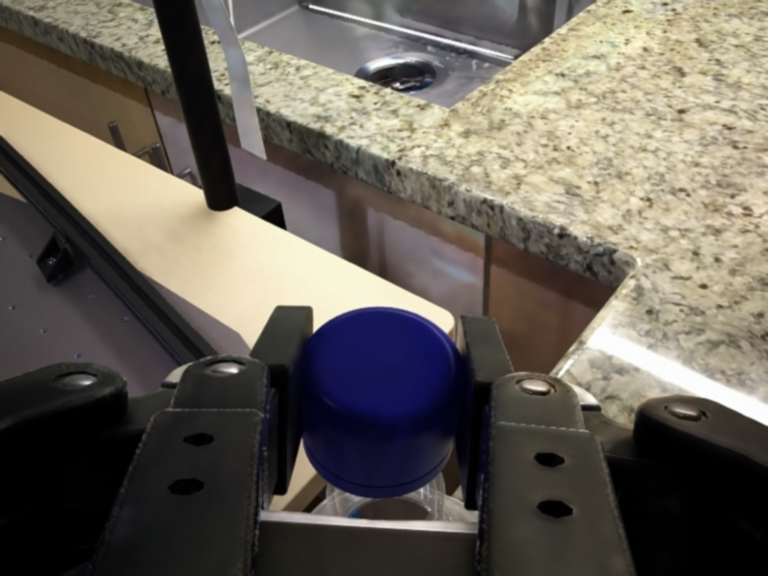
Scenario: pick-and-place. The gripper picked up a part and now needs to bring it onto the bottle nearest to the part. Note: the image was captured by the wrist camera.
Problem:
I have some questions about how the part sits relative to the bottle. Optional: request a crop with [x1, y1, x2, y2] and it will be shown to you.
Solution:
[210, 246, 540, 576]
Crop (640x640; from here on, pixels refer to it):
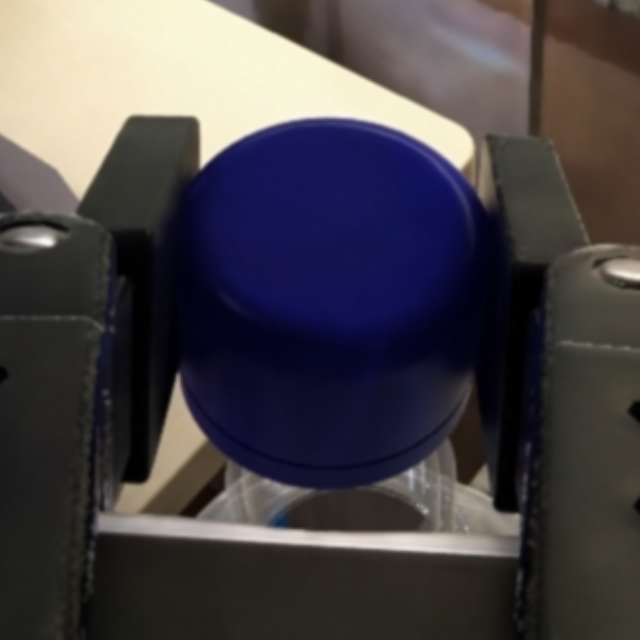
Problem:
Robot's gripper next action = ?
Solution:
Swing the part's upper end 6° to the left, pivoting on its leading end. Move the part 2.6 mm toward the viewer. Then guide it straight on.
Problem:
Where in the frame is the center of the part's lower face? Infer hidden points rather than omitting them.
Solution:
(325, 360)
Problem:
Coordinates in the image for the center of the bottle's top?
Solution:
(340, 472)
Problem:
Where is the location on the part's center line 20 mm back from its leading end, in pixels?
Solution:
(332, 233)
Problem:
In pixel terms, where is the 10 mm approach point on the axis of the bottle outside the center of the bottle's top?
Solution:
(333, 421)
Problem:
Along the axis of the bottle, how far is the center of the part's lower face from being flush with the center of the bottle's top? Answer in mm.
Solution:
17.2 mm
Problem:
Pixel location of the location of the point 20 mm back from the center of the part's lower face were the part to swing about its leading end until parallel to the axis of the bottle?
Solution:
(309, 232)
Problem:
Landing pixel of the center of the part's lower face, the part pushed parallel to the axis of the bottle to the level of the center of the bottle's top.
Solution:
(337, 452)
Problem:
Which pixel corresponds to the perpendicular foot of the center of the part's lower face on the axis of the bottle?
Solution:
(328, 381)
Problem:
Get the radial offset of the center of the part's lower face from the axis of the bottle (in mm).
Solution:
2.6 mm
